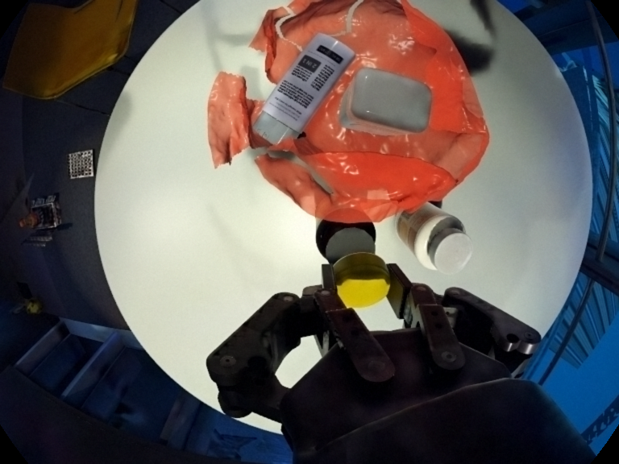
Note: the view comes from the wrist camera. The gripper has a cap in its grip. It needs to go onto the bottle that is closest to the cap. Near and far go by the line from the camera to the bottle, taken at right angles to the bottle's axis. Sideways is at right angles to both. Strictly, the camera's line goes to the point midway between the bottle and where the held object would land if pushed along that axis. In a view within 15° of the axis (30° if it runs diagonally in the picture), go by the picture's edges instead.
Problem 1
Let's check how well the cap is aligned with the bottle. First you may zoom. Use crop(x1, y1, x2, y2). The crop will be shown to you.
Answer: crop(290, 210, 410, 330)
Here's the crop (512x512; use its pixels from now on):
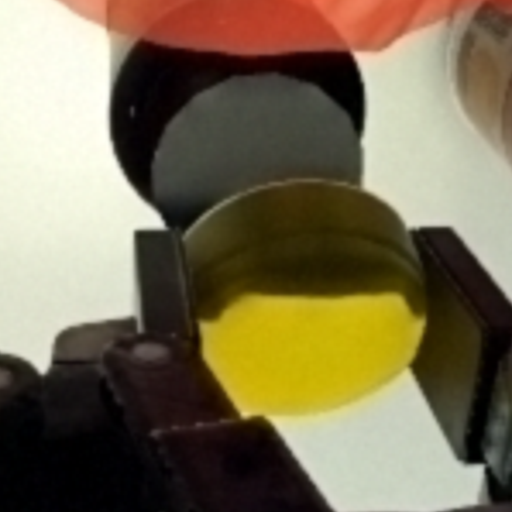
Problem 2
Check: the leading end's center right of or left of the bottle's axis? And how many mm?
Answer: Right, 0.1 mm
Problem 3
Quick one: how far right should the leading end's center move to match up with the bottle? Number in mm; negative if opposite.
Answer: -0.1
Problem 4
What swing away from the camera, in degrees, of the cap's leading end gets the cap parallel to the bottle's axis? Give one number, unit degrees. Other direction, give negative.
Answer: 17
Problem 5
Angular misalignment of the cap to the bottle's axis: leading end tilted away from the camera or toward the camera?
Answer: Toward
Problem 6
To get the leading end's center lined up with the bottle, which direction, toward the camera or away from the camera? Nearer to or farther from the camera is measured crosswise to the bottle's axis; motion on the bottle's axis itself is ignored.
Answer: Toward
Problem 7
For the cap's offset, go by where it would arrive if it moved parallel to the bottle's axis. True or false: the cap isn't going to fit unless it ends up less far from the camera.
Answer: True
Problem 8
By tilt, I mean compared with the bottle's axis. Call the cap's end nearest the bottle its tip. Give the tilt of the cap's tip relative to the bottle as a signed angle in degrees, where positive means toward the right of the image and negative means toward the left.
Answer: +6°
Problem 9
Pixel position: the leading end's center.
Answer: (291,272)
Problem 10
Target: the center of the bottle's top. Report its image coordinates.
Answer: (259,177)
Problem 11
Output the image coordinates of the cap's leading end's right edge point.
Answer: (411,239)
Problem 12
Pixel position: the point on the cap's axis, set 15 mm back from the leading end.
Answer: (305,344)
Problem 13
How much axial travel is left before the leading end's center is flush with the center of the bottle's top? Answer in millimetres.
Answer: 12.7 mm
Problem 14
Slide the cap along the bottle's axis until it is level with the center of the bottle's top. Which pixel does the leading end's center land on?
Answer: (280,236)
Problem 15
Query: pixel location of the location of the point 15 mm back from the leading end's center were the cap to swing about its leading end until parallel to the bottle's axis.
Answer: (307,320)
